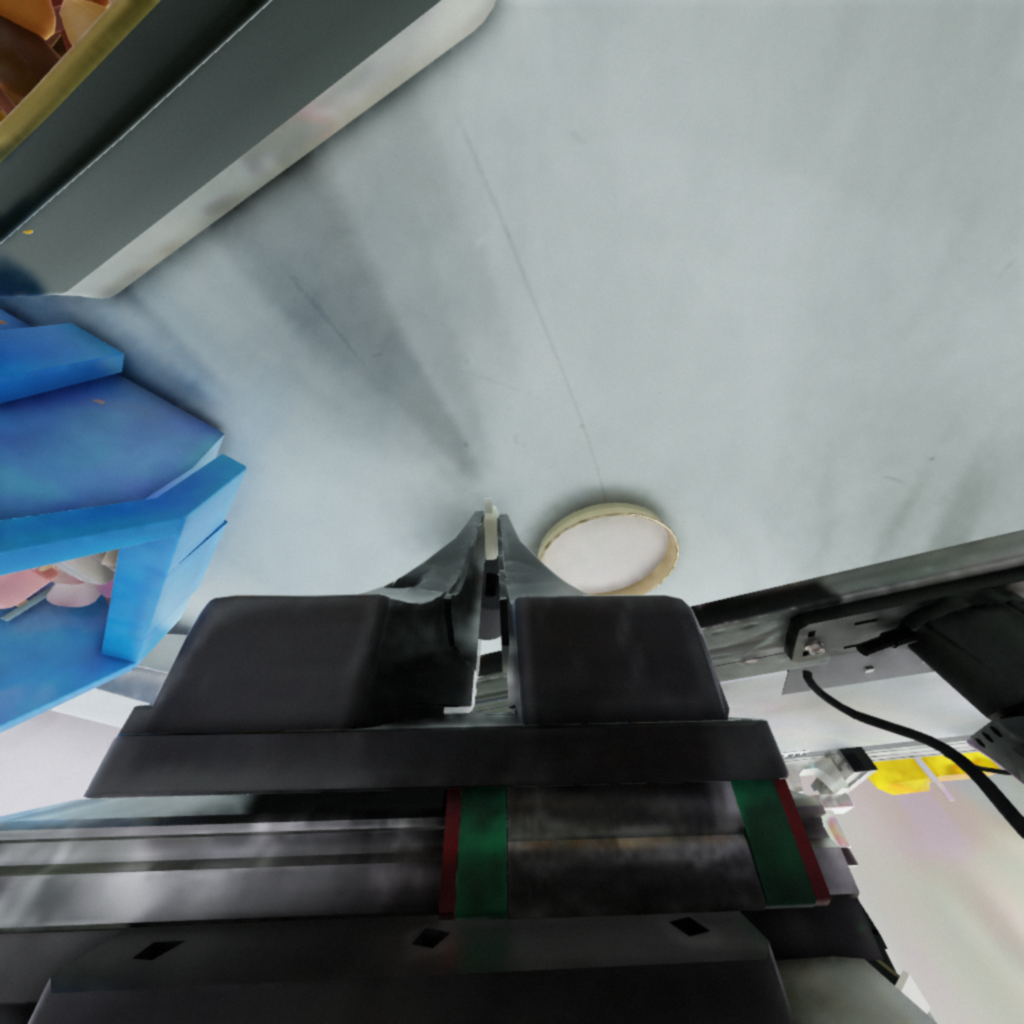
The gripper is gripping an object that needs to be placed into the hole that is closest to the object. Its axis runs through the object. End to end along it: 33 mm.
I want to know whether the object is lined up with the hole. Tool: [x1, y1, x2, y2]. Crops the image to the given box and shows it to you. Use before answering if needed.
[380, 450, 560, 630]
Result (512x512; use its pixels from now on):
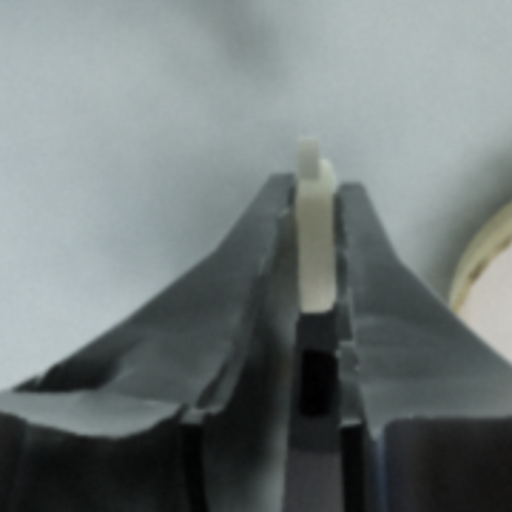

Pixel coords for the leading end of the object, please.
x=318, y=299

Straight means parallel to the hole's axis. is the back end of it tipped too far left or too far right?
left

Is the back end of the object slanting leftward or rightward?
It slants leftward.

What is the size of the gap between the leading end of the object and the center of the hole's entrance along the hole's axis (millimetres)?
22 mm

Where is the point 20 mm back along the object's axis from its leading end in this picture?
x=316, y=206

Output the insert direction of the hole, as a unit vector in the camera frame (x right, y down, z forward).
[-0.16, 0.77, 0.62]

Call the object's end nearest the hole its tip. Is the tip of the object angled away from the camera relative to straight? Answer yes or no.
no

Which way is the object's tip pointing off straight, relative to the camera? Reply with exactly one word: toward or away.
toward

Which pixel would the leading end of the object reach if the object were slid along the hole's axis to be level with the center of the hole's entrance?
x=305, y=374

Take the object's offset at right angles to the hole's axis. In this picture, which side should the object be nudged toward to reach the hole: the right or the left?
It should be nudged toward the right.

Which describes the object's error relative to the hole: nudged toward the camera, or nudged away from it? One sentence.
It's nudged away from the camera.

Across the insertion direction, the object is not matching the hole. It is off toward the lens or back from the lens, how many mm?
Back from the lens, 1 mm.

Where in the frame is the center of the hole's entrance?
x=320, y=382

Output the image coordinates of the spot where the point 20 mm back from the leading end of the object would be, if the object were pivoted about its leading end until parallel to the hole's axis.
x=333, y=218
